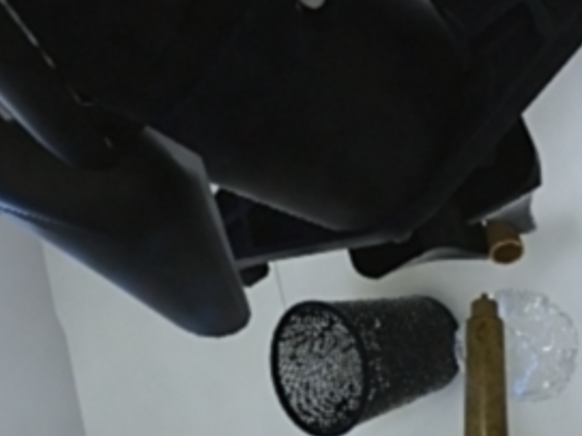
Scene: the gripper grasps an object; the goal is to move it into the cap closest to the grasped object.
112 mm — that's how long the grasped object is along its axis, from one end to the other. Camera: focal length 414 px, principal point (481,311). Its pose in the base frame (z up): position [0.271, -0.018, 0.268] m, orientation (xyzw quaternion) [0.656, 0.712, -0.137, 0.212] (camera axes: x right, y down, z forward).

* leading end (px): (484,293)
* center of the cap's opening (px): (507,253)
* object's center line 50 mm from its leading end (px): (486,423)
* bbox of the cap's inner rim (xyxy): [493, 242, 521, 263]
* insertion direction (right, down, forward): [-0.14, -0.81, 0.57]
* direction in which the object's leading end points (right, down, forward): [-0.01, -0.86, 0.51]
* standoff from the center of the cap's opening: 17 mm
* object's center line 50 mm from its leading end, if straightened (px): (506,417)
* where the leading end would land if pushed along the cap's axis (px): (478,260)
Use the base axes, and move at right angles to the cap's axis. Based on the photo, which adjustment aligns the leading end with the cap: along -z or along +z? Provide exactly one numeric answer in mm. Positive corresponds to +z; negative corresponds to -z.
-5
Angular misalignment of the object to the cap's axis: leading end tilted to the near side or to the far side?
near side
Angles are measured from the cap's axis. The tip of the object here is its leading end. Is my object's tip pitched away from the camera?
No.
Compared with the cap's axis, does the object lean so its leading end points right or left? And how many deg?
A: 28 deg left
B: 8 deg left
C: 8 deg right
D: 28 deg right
C
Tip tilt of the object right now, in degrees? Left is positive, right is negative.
-8°
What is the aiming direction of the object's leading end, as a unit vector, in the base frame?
[-0.79, -0.33, -0.51]
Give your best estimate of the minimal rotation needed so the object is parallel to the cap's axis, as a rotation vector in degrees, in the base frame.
[-4, -1, 8]
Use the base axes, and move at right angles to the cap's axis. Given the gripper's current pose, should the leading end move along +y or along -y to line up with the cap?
+y
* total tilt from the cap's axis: 9 deg
